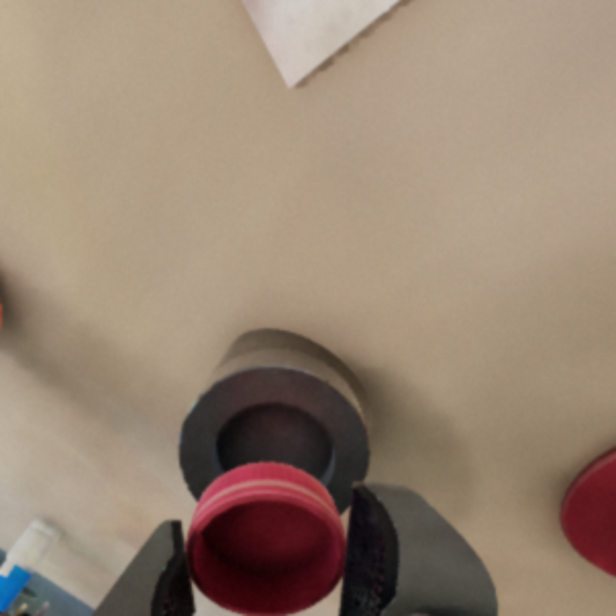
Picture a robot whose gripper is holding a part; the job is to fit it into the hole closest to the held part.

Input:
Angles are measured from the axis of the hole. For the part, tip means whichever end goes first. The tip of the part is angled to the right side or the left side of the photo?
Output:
It is angled to the left side.
